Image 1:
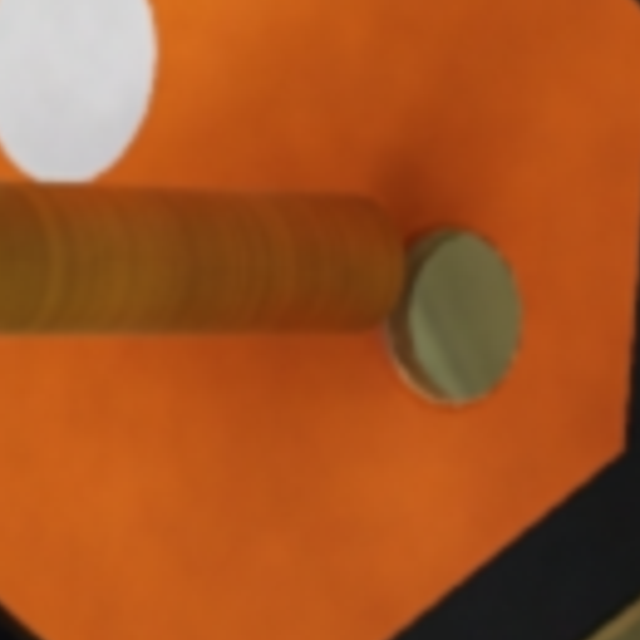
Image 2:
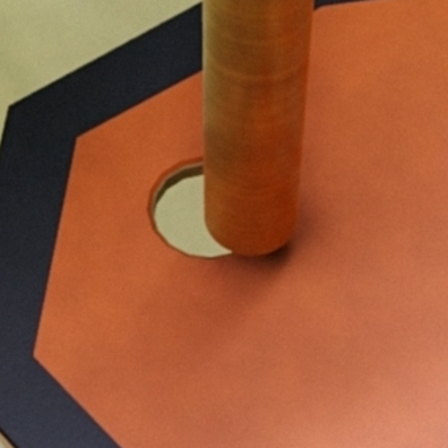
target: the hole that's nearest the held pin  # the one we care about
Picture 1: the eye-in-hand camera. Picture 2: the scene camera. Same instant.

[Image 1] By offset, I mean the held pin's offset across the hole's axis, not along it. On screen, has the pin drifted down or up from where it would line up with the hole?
Up
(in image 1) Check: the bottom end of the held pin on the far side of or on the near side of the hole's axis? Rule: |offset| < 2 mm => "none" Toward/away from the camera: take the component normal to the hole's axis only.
Far side
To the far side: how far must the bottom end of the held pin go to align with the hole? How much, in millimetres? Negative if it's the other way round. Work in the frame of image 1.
-4
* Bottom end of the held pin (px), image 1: x=367, y=264
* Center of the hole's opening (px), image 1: x=447, y=317
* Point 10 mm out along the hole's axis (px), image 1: x=326, y=317
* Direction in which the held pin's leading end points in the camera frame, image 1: [0.77, 0.04, 0.64]
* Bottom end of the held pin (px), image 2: x=250, y=223
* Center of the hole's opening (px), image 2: x=207, y=206
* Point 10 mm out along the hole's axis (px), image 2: x=208, y=147
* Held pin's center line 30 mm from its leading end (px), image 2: x=257, y=22
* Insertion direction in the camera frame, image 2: [0.14, 0.53, 0.83]
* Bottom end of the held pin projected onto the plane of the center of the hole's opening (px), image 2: x=249, y=237
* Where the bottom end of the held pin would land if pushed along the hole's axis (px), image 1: x=395, y=264
